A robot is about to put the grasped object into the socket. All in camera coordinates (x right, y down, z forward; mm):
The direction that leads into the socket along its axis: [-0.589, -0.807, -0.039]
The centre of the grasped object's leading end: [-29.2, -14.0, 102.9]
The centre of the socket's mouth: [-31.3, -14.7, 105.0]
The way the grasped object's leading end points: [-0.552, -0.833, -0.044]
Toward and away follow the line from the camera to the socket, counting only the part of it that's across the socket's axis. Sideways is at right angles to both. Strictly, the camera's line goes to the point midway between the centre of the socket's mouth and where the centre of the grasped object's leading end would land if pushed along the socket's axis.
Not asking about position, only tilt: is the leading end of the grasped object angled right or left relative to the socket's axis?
right
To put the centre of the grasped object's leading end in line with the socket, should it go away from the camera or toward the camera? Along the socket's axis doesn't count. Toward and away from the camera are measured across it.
away
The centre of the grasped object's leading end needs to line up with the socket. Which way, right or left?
left
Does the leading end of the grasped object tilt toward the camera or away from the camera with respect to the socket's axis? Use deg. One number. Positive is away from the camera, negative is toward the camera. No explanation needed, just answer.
-1
